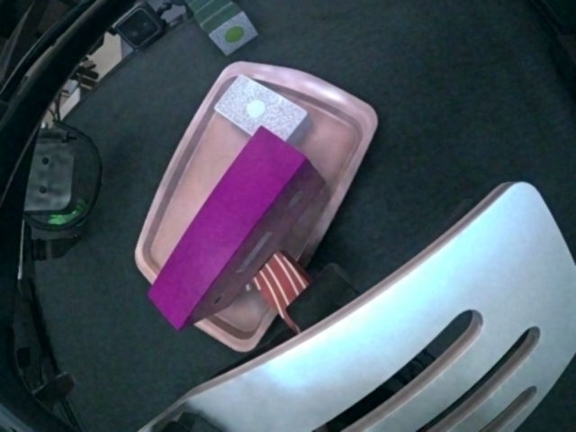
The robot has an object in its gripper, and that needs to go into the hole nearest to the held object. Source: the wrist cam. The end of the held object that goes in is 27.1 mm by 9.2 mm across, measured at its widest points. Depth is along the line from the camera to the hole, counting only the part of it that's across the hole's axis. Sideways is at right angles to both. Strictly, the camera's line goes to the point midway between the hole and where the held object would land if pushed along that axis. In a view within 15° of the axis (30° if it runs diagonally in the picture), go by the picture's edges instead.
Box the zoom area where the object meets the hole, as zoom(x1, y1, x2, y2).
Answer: zoom(210, 220, 310, 320)
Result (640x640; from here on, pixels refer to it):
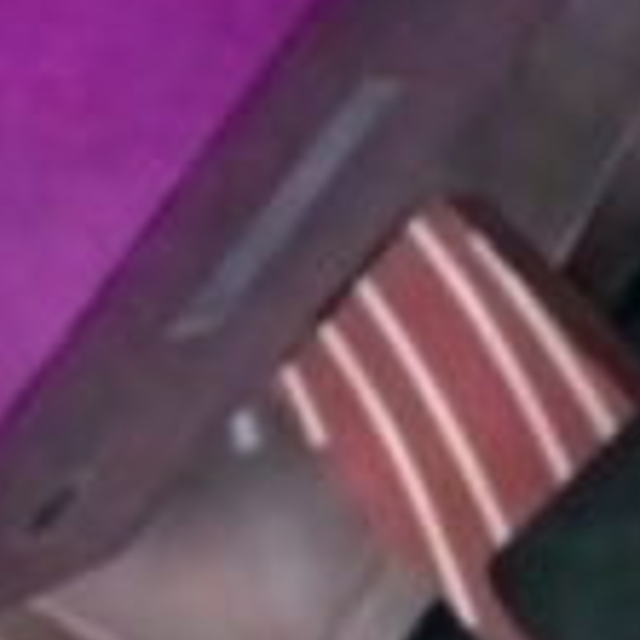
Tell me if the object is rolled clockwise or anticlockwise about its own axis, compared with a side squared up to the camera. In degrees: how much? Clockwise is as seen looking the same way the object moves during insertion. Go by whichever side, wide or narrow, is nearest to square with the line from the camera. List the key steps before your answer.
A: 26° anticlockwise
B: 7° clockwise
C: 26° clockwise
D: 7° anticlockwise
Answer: Across its leading end, its midline runs from (289, 381) to (460, 189)
Square to the camera, that would run from (264, 379) to (480, 197)
So it's rolled about 26° anticlockwise
Answer: A
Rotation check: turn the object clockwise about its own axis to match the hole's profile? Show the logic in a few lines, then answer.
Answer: Across its leading end, its midline runs from (289, 381) to (460, 189)
Matched to the hole, that would run from (282, 382) to (466, 189)
So it's rolled about 5° anticlockwise
Answer: Yes
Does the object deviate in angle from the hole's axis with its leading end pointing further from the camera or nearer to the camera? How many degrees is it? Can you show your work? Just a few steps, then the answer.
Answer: If it were straight, the object would be seen about 79° from end-on
It's seen about 72° from end-on
Its rear end leans 79 - 72 = 7° nearer to the camera, so its leading end points further from the camera
Answer: Further, 7°
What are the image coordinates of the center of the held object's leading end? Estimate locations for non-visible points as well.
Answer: (372, 288)
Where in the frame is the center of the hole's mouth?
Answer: (285, 210)
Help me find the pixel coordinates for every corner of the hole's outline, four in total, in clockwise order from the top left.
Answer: (352, 100), (388, 99), (225, 309), (181, 321)
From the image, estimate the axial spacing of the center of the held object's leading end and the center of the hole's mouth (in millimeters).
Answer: 11.4 mm
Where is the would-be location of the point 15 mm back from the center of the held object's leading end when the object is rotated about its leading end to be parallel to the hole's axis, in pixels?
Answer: (490, 392)
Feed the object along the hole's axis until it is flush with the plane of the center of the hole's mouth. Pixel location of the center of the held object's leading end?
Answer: (286, 211)
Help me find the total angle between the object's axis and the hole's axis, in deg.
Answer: 10°
